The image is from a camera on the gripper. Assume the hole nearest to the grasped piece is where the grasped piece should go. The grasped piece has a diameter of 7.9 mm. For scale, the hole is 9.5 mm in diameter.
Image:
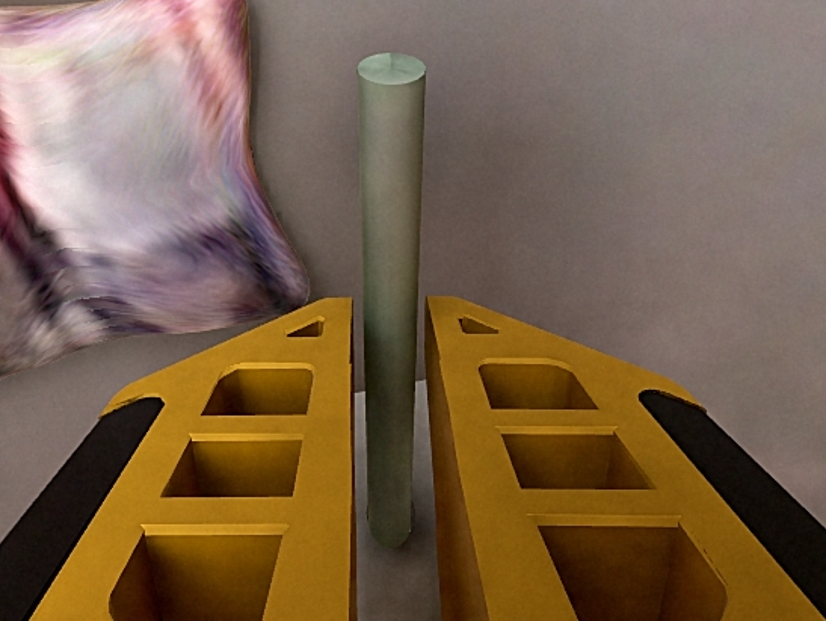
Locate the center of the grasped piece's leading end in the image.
(389, 522)
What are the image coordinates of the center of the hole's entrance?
(390, 512)
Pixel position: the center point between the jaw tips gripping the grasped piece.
(389, 317)
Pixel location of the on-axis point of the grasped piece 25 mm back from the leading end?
(389, 441)
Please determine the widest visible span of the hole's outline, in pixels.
55
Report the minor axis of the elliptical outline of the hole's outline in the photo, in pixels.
49
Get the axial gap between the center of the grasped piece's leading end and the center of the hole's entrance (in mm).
3.4
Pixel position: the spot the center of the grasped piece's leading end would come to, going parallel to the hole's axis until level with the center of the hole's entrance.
(389, 533)
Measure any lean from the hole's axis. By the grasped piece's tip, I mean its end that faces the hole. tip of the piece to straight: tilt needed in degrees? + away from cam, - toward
-6°
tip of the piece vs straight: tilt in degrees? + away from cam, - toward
+6°
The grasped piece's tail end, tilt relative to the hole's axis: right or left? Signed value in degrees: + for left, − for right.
-1
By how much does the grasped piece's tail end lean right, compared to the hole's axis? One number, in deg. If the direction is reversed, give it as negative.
+1
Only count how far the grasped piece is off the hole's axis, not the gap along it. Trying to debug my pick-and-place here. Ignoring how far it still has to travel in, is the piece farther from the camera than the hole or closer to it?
Closer
